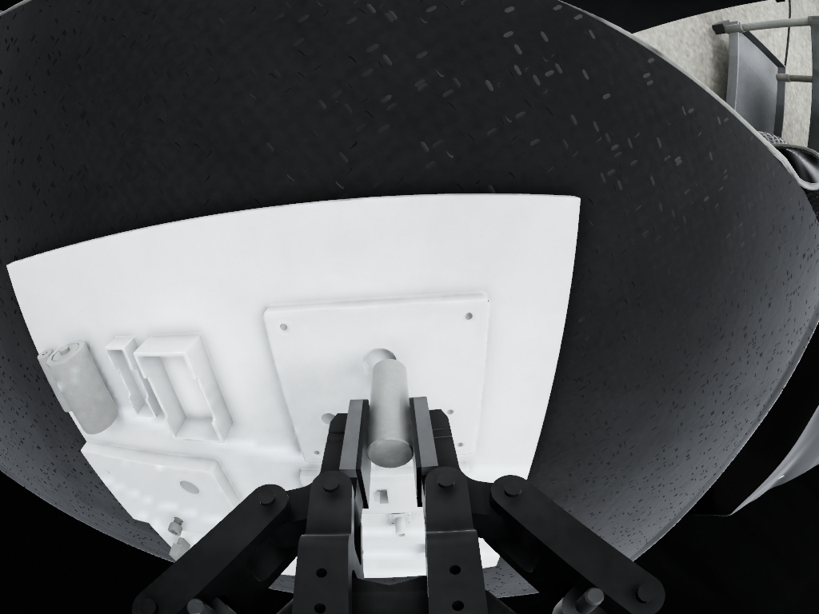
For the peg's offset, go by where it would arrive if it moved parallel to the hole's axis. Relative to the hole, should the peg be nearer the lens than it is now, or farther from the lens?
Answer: Farther
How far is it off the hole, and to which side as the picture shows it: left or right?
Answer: 5 mm to the right
